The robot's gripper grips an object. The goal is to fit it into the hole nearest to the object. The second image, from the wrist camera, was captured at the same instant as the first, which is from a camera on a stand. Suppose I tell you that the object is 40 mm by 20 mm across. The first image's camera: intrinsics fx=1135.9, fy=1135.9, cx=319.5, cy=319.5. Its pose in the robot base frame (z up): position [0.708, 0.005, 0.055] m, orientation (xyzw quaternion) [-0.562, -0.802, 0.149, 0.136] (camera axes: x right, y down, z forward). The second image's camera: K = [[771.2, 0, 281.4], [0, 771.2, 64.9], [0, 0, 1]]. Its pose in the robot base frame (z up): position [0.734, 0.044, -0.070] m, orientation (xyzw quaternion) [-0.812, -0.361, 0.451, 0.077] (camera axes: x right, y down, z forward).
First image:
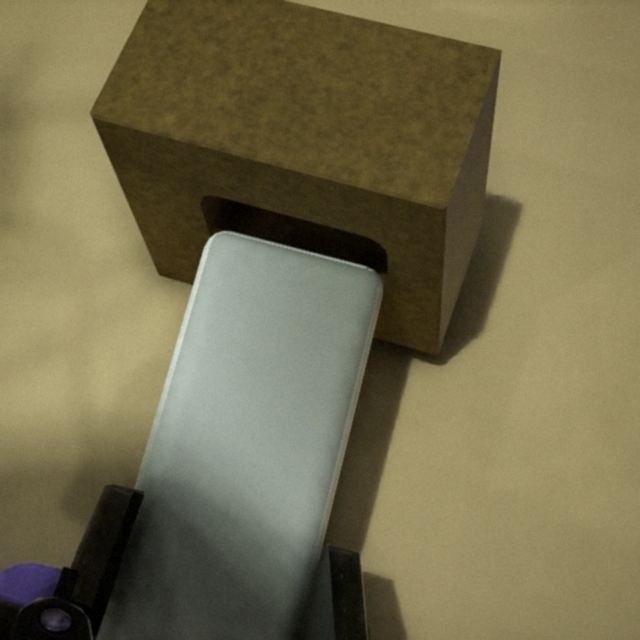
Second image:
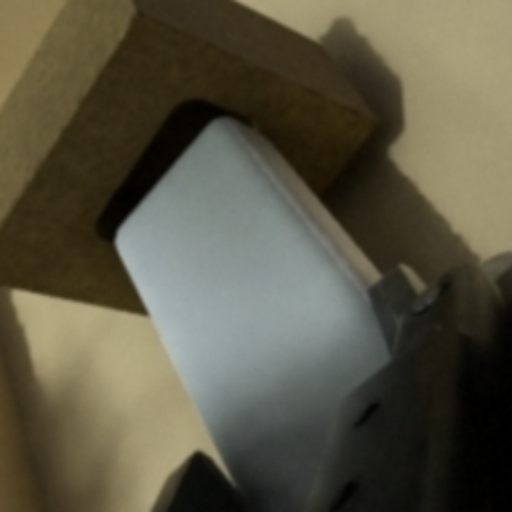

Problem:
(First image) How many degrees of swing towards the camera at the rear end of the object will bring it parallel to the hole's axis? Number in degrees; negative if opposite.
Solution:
+7
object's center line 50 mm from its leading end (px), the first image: [239, 475]
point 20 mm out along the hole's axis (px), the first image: [262, 320]

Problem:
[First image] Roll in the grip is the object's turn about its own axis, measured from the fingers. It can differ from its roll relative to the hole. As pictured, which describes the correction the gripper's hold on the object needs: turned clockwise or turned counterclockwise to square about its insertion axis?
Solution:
It needs to be turned clockwise.

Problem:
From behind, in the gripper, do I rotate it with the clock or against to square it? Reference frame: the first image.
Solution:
with

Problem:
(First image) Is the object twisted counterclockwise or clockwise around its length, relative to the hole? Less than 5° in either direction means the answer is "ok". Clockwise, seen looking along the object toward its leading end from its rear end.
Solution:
clockwise

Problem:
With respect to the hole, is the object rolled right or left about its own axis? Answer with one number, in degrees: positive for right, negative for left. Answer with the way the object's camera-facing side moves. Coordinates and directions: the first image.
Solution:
+11

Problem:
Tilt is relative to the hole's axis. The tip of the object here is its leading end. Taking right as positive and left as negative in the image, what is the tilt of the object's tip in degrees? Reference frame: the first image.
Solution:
-7°

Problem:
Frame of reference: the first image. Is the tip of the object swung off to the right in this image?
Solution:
No.
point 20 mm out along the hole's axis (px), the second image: [197, 240]
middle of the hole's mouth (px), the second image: [176, 180]
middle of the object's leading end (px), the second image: [187, 183]
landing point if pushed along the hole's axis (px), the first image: [301, 247]
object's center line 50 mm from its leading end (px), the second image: [295, 349]
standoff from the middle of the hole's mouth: 2 mm
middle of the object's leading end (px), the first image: [297, 257]
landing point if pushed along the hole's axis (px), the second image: [185, 177]
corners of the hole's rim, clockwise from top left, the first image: [195, 190], [386, 242], [388, 292], [212, 243]
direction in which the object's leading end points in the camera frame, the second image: [-0.49, -0.50, 0.72]
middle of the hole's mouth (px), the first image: [294, 242]

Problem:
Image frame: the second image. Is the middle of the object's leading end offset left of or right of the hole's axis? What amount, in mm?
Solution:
right, 2 mm
